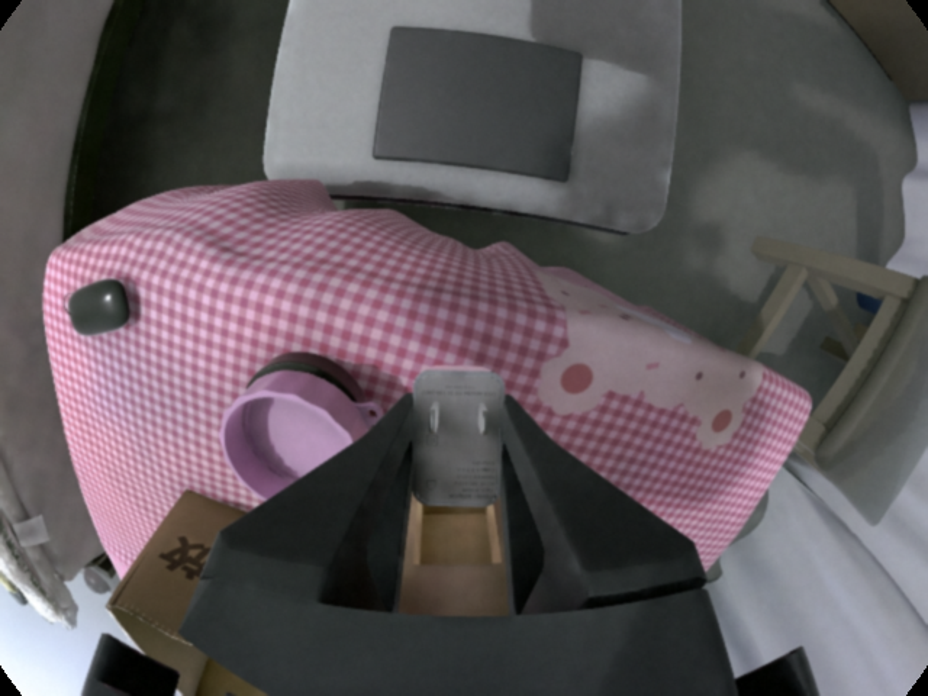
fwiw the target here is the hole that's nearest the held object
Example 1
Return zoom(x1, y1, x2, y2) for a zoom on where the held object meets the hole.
zoom(350, 290, 660, 600)
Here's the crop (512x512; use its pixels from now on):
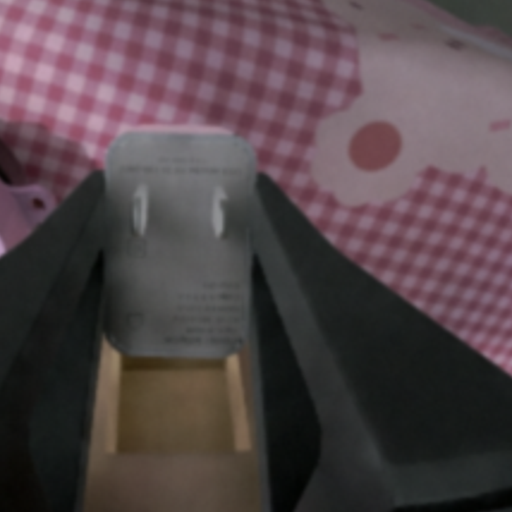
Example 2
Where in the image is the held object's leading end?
(176, 318)
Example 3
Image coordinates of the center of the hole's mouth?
(175, 371)
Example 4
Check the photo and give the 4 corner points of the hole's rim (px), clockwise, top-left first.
(115, 306), (230, 305), (251, 450), (104, 452)
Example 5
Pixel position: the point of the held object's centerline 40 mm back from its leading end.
(181, 129)
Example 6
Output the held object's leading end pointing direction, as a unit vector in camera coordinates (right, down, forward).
[-0.03, 1.00, -0.02]
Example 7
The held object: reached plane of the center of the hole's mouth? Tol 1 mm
no
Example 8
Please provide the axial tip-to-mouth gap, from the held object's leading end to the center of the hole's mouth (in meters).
0.0163 m
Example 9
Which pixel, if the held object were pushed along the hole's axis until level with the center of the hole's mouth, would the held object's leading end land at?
(176, 371)
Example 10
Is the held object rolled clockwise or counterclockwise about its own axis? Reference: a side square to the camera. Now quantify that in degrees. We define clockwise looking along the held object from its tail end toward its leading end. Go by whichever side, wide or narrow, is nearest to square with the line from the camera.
0°
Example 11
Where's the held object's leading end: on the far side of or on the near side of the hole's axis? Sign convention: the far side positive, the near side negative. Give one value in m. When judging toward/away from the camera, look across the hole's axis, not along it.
0.0001
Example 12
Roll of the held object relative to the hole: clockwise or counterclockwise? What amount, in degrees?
clockwise, 2°
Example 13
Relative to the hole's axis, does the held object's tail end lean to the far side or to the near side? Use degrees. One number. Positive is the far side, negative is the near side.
22
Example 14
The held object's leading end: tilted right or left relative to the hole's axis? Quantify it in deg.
left, 1°
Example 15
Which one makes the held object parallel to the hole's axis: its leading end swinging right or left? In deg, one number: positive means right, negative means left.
1
